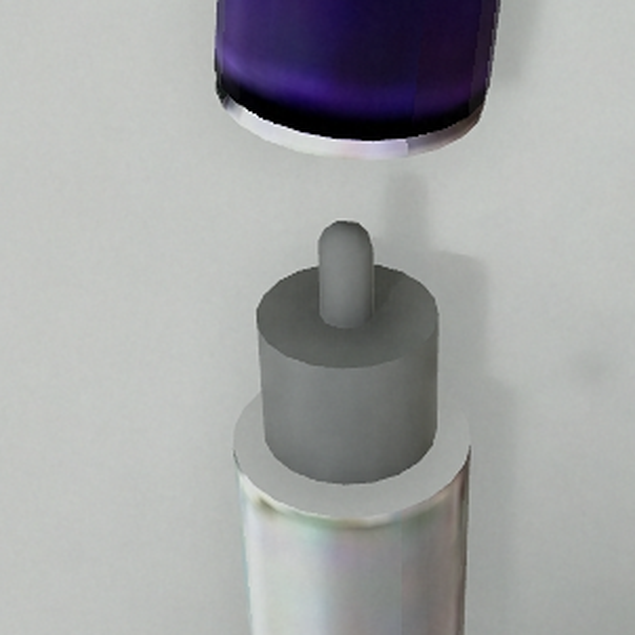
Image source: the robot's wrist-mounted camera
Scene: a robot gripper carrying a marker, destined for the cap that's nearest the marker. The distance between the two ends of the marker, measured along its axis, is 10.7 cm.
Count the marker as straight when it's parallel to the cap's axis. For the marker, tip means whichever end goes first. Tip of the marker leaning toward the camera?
No
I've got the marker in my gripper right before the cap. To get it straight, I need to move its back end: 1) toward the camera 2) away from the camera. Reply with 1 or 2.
2
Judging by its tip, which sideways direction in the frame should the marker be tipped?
Right
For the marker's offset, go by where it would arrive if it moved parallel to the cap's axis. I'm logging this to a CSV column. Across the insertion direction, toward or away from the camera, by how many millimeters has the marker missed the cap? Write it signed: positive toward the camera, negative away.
1.8
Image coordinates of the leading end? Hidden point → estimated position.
(344, 223)
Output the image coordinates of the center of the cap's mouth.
(349, 88)
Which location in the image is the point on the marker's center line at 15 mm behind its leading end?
(350, 457)
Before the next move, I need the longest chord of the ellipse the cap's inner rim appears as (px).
224
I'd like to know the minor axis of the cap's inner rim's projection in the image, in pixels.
110
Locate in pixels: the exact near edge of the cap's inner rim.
(344, 147)
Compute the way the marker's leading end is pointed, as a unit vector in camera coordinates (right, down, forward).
[-0.04, -0.84, -0.54]
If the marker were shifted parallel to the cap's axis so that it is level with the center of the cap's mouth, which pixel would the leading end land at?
(355, 107)
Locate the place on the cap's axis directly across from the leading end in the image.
(339, 203)
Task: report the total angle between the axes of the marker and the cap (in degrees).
6
